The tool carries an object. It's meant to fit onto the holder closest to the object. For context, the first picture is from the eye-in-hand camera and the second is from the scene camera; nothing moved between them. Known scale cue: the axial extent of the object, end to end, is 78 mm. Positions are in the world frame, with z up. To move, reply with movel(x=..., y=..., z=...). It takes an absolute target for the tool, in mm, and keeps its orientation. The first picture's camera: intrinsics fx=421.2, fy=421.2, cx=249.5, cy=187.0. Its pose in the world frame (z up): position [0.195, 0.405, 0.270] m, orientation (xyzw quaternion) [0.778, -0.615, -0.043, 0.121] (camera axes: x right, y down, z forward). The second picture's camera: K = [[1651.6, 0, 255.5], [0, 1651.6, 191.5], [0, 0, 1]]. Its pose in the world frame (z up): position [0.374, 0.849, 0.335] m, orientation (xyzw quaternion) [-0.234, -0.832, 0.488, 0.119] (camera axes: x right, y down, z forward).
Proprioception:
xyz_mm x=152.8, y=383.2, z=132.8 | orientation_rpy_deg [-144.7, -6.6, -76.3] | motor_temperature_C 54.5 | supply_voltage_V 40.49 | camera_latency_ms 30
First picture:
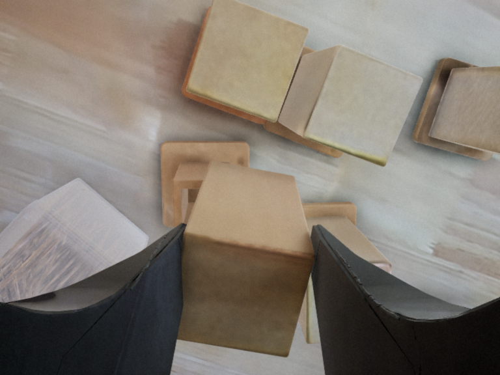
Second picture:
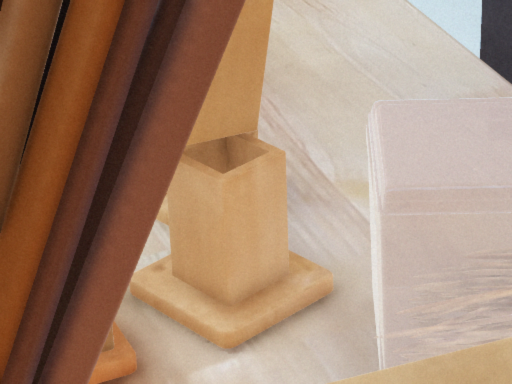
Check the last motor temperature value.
54.5 C

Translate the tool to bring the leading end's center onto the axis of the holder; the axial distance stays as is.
movel(x=145.1, y=403.1, z=132.8)

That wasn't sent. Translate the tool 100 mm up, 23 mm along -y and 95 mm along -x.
movel(x=57.8, y=360.2, z=232.8)
